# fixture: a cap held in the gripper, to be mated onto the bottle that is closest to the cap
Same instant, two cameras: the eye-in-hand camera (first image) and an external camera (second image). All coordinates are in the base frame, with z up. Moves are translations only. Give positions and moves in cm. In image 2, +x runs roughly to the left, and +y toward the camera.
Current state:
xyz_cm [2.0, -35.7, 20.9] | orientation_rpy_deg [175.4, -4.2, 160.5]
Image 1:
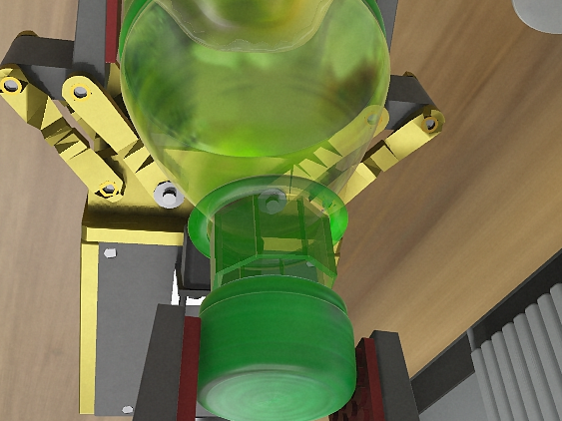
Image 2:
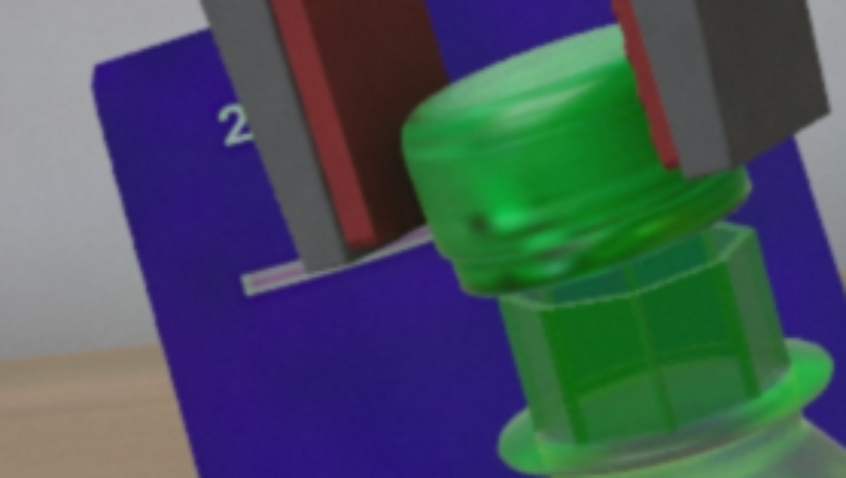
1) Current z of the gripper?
20.9
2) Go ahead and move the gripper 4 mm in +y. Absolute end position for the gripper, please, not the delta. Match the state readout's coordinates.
[2.0, -35.3, 20.9]
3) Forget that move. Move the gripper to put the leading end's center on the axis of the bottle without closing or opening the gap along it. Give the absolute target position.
[1.9, -36.1, 20.9]
